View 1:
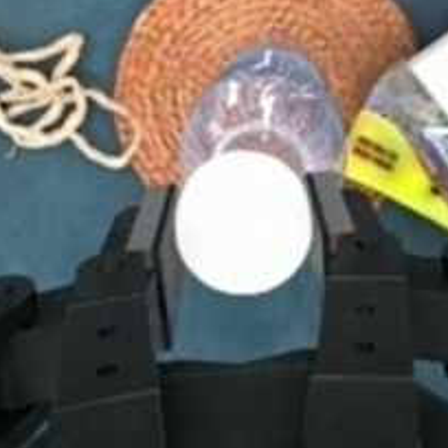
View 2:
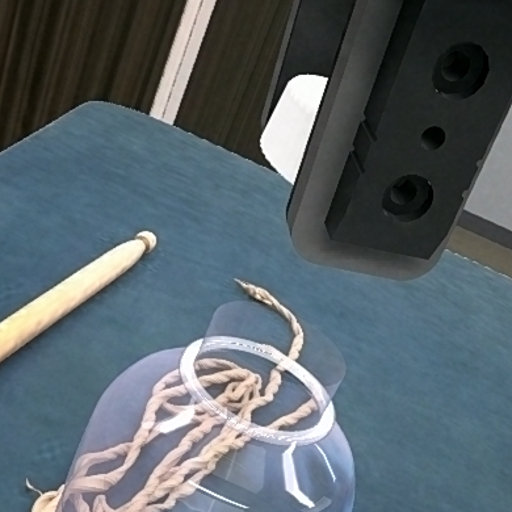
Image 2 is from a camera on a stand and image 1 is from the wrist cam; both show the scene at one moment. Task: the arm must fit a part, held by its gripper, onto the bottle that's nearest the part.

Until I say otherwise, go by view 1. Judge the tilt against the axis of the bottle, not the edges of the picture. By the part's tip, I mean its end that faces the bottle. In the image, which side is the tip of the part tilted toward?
Left
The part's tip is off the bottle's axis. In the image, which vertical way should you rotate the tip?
Up
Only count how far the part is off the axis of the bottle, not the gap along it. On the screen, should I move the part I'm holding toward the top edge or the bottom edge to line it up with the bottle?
top
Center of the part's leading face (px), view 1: [243, 215]
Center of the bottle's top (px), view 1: [260, 173]
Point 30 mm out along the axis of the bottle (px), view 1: [256, 201]
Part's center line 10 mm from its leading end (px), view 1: [243, 227]
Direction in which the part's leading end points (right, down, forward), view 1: [-0.03, -0.10, 0.99]
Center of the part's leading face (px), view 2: [348, 183]
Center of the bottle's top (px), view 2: [259, 384]
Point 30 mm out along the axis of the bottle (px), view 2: [329, 242]
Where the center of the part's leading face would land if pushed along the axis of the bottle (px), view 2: [255, 375]
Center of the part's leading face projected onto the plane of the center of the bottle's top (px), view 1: [251, 175]
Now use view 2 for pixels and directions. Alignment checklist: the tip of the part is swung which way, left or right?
left
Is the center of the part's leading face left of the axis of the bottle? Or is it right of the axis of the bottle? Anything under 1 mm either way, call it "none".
Left
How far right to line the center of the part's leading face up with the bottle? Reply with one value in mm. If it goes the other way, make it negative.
1.4
